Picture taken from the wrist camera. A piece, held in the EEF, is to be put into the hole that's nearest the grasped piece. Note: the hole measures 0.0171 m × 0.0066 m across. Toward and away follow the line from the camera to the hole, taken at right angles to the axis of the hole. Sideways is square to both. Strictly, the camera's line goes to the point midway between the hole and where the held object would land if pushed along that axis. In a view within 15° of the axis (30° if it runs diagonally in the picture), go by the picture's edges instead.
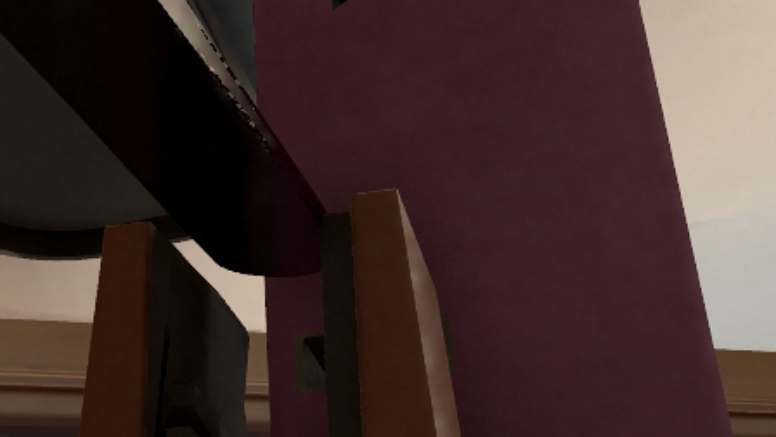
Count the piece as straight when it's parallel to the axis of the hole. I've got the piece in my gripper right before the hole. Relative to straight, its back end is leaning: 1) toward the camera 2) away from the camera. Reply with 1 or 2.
1

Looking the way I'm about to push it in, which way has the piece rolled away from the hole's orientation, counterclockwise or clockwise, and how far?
Clockwise, 4°.

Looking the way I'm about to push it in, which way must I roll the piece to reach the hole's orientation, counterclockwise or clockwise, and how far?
Counterclockwise, 4°.

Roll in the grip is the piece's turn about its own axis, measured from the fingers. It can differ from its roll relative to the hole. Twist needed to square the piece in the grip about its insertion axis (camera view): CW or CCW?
CCW

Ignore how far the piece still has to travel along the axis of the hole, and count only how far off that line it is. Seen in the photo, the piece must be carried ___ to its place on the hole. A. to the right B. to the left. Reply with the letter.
A

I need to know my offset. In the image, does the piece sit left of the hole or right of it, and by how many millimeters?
Left of it, 3 mm
